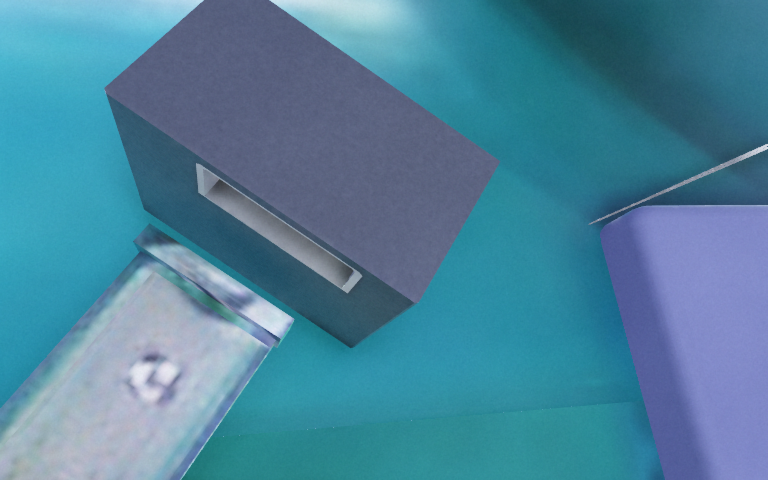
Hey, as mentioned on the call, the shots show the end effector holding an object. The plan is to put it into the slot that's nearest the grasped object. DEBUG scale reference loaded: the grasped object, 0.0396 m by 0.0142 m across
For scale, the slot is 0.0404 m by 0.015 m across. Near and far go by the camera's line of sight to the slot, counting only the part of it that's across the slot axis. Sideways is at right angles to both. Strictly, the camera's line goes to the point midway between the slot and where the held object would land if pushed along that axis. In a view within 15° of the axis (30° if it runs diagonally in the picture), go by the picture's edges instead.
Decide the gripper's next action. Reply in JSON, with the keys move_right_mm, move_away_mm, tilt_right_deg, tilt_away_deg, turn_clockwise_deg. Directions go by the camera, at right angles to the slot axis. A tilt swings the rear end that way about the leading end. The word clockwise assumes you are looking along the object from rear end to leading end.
{"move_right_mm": 3.0, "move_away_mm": -11.2, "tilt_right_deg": 0, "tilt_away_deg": -1, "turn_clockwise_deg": 1}

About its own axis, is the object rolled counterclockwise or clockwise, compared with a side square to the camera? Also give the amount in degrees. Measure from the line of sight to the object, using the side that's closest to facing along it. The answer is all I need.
11° counterclockwise

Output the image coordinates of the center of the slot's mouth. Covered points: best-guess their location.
x=276, y=231

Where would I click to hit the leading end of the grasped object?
x=223, y=278

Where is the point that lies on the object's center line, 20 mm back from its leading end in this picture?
x=167, y=349

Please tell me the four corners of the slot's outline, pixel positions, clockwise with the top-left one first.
x=202, y=167, x=355, y=271, x=341, y=288, x=204, y=195

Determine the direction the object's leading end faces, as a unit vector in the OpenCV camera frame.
[0.50, -0.76, 0.41]

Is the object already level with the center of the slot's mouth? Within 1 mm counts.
No

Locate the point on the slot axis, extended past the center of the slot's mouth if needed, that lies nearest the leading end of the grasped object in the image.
x=241, y=277

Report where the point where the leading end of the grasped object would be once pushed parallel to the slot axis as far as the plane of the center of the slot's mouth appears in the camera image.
x=257, y=235
